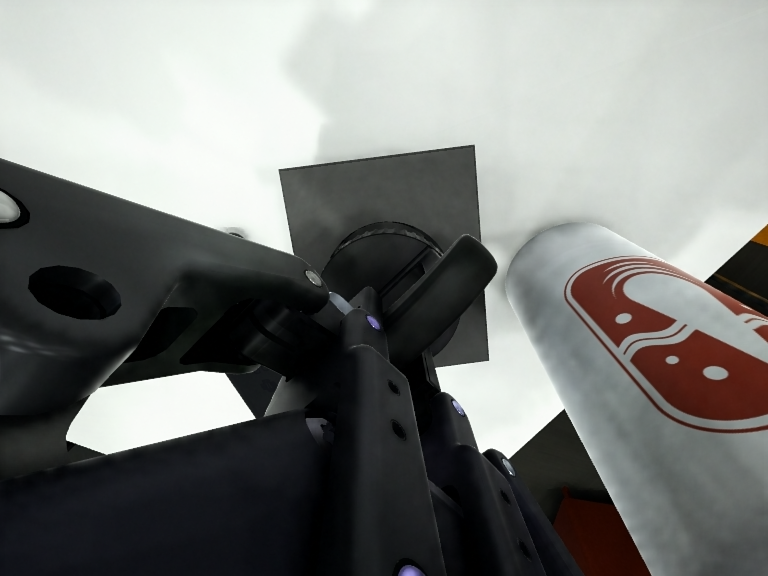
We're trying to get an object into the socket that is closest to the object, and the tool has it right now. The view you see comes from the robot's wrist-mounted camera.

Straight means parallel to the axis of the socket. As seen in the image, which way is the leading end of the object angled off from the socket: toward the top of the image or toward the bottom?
top
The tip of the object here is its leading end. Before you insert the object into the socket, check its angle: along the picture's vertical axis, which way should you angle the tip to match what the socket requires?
Down
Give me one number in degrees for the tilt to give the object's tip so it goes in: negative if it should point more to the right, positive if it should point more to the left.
+4.5°
